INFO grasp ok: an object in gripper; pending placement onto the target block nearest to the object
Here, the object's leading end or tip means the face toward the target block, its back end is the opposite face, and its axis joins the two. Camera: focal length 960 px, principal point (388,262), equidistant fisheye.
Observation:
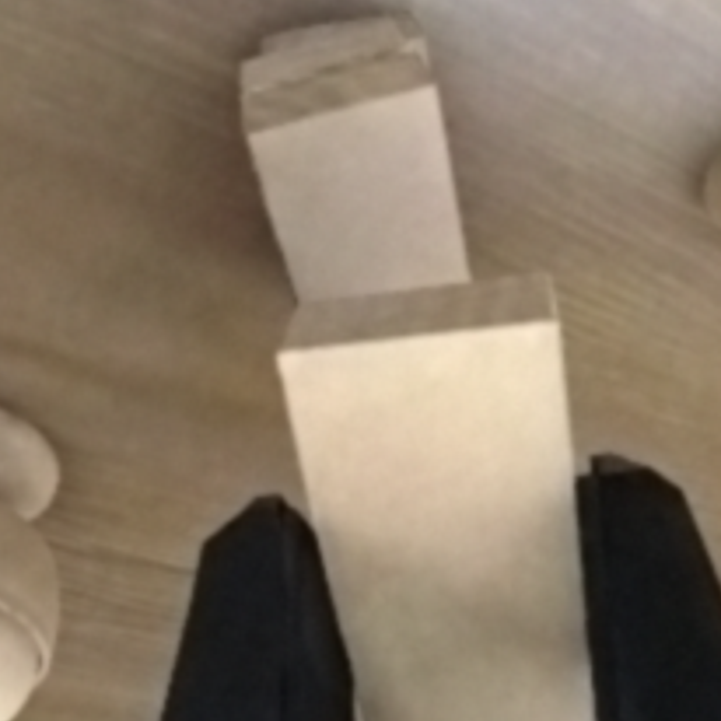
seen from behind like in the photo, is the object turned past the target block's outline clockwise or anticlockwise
clockwise
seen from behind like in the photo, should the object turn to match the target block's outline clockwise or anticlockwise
anticlockwise
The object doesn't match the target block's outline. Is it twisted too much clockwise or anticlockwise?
clockwise
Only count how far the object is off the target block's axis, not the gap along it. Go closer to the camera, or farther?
Closer.
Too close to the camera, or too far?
Too far.
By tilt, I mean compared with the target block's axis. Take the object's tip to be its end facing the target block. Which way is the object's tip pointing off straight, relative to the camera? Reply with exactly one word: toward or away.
away
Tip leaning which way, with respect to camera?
Away from the camera.
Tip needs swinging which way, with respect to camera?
Toward the camera.
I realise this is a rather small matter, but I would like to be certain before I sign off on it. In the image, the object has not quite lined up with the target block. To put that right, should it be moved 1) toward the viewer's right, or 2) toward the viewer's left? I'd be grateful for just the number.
2
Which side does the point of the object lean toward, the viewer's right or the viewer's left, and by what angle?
The viewer's right, 10°
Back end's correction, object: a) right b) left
a
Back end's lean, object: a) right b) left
b
